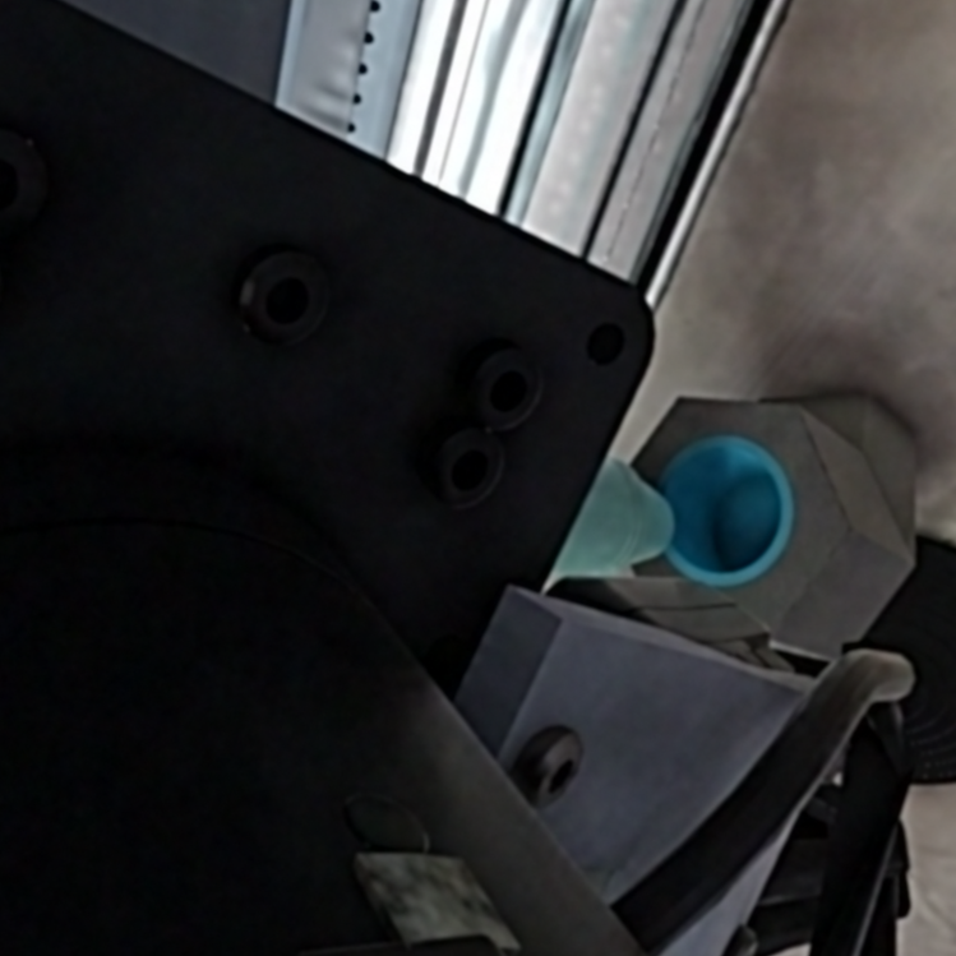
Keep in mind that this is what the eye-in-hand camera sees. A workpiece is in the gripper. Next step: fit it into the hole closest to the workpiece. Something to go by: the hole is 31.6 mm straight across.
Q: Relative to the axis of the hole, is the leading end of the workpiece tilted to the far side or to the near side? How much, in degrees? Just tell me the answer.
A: Far side, 2°
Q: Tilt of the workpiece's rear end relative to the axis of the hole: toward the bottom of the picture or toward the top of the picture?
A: Down
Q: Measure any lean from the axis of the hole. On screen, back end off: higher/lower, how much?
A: Lower, 5°
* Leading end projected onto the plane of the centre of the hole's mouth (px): (647,524)
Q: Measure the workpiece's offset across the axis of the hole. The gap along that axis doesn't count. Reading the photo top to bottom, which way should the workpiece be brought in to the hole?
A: Toward the top
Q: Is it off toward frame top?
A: No
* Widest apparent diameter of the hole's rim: 127 px
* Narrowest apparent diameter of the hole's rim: 118 px
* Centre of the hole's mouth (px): (720,508)
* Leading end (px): (646,524)
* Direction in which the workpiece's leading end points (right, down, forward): [0.62, 0.30, 0.73]
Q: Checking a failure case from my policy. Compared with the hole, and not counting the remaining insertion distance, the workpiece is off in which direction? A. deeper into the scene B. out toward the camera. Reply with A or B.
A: A
